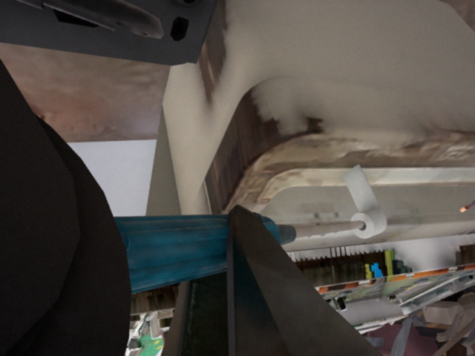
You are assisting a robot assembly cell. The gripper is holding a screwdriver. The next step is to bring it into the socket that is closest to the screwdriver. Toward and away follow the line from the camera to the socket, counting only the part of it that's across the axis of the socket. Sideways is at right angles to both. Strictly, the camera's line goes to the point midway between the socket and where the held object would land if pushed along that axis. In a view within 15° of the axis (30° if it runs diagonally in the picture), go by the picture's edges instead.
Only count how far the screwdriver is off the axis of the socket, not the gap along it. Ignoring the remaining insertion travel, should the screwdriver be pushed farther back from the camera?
Yes.
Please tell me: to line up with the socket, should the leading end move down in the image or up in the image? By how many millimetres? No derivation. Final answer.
down, 0.9 mm
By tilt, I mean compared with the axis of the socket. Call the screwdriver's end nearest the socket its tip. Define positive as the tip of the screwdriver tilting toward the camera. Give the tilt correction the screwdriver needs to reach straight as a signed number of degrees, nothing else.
15
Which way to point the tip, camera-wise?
Toward the camera.
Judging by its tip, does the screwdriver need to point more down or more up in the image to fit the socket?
up
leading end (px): (363, 223)
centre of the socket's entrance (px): (361, 225)
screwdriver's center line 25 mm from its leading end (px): (348, 225)
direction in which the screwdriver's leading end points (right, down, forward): [0.64, 0.05, 0.77]
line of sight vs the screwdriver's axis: 21°
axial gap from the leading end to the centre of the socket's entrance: 3.2 mm
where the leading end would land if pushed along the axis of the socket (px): (365, 222)
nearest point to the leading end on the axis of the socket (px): (359, 226)
